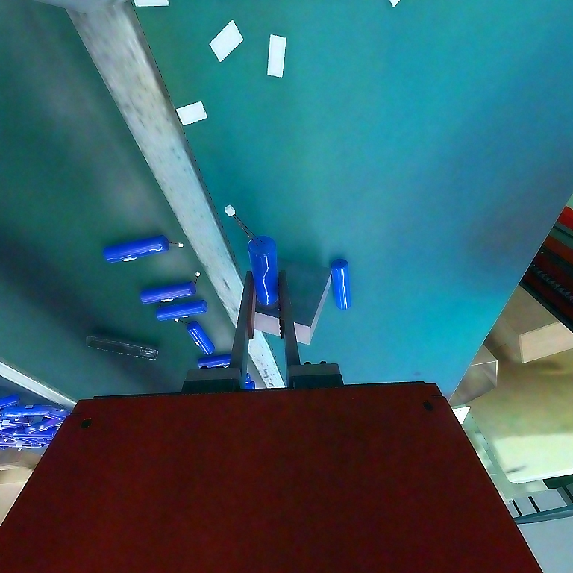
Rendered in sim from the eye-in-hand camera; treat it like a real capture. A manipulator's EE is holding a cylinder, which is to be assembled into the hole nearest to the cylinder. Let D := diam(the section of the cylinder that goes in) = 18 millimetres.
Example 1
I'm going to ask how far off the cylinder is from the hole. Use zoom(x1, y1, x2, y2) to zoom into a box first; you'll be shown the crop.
zoom(200, 220, 320, 340)
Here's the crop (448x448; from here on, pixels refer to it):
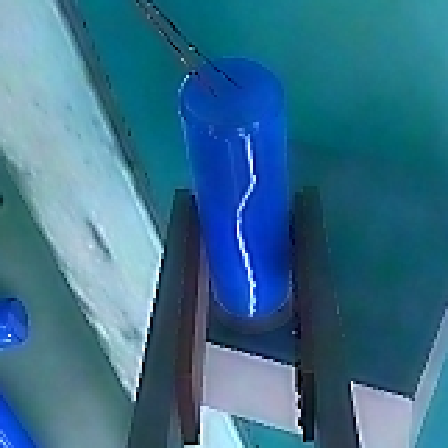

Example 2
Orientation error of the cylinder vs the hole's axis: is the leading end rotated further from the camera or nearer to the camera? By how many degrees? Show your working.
If it were straight, the cylinder would be seen about 45° from end-on
It's seen about 30° from end-on
Its tail end leans 45 - 30 = 15° nearer to the camera, so its leading end points further from the camera
So: 15° further
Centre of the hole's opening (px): (255, 301)
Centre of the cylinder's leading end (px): (252, 285)
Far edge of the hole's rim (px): (252, 272)
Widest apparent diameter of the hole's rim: 85 px
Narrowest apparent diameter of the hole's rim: 60 px
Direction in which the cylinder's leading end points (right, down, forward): [0.00, 0.53, 0.85]
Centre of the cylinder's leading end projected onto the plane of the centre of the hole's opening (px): (253, 301)
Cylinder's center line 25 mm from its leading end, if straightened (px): (244, 202)
